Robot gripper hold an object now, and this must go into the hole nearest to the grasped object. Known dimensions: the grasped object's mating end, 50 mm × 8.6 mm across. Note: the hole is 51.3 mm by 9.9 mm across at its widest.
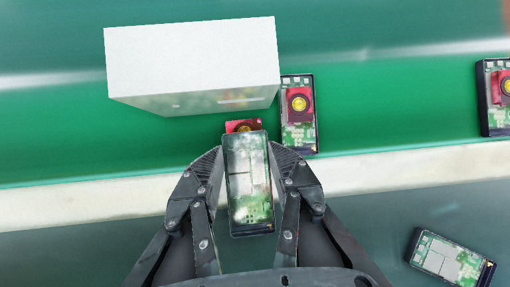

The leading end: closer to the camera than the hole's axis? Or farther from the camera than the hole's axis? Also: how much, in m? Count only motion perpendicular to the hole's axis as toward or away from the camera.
Hard to tell from this view: probably between 0.0020 m closer and 0.0130 m farther. A closer look or another angle would help.
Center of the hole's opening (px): [241, 100]
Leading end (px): [244, 131]
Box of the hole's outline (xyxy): [216, 97, 265, 103]
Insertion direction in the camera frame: [-0.09, -1.00, 0.02]
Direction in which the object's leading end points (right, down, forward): [-0.10, -0.99, 0.00]
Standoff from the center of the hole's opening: 0.0338 m
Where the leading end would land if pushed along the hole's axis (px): [241, 101]
